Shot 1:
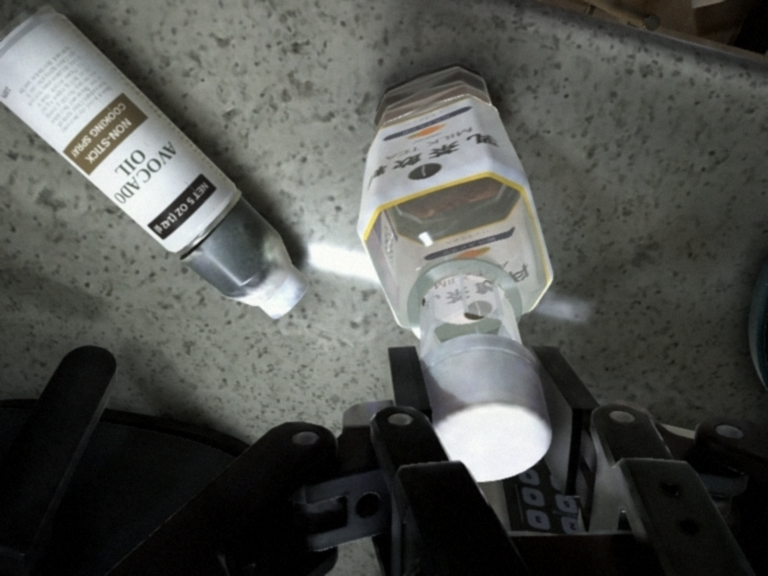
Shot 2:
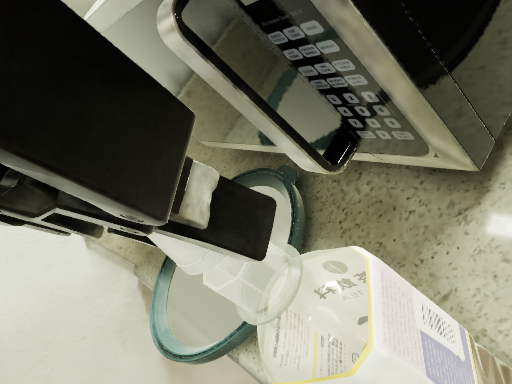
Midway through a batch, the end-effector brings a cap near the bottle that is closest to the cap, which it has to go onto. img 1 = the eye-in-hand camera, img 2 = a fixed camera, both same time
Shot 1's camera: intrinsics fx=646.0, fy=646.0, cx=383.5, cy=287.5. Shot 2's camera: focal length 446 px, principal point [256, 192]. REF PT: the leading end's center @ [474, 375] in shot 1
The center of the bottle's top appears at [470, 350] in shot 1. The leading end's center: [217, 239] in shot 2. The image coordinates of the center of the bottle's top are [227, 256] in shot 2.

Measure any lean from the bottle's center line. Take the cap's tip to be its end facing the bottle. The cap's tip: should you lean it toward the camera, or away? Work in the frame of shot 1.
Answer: away
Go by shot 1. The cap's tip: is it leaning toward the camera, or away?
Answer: toward
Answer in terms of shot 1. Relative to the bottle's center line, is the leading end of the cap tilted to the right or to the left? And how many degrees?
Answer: 1° left
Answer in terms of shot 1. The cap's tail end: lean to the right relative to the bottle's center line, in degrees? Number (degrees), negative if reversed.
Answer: 1
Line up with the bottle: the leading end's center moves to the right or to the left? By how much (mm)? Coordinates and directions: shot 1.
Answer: 0 mm
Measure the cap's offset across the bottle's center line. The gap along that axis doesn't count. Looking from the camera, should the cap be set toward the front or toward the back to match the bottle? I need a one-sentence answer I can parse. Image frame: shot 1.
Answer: It should be set toward the front.
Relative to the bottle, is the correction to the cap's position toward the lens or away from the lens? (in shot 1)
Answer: Toward the lens
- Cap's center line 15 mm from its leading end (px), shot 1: [482, 423]
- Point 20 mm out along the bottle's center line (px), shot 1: [478, 400]
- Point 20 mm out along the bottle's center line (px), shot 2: [184, 228]
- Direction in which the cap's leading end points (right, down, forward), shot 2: [0.62, 0.69, 0.37]
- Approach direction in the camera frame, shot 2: [0.68, 0.54, 0.50]
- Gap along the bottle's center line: 6 mm
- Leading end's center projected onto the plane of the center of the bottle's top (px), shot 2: [230, 247]
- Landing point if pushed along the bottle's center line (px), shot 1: [472, 361]
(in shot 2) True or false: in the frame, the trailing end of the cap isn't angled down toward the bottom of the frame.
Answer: True
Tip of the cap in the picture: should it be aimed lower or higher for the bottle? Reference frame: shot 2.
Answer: higher
